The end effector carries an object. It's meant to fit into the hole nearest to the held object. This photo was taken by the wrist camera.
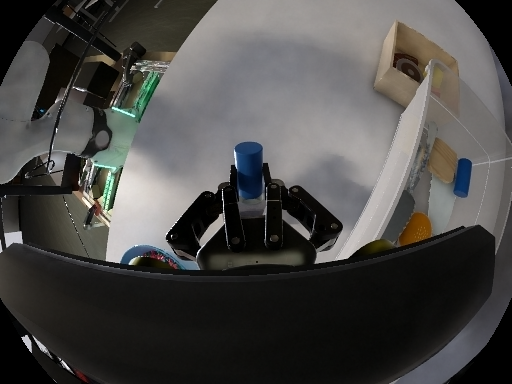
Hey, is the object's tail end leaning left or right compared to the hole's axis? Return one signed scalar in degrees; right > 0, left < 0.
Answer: 1

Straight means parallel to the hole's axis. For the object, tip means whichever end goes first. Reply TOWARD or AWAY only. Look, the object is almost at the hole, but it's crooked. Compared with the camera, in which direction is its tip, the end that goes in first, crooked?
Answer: AWAY

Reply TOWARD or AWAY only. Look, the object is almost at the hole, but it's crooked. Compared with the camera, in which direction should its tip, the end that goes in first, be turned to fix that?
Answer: TOWARD

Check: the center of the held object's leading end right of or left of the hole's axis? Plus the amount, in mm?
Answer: 0.0 mm

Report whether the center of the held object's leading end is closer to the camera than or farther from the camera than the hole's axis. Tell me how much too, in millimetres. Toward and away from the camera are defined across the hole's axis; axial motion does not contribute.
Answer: Unclear from this view: somewhere between 1.0 mm farther and 12.0 mm farther. I'd look again from closer, or from another side.

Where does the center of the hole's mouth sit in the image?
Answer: [251, 197]

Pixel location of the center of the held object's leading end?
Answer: [250, 191]

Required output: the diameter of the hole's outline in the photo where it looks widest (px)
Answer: 25

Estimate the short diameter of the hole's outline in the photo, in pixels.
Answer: 13

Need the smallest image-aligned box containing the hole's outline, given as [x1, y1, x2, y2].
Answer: [238, 191, 263, 204]

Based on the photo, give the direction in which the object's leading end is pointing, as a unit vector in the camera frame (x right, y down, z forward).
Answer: [0.02, 0.76, 0.65]

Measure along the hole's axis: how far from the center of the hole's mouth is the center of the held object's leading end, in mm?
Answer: 5.7 mm

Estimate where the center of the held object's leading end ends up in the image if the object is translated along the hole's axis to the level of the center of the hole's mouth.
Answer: [251, 195]
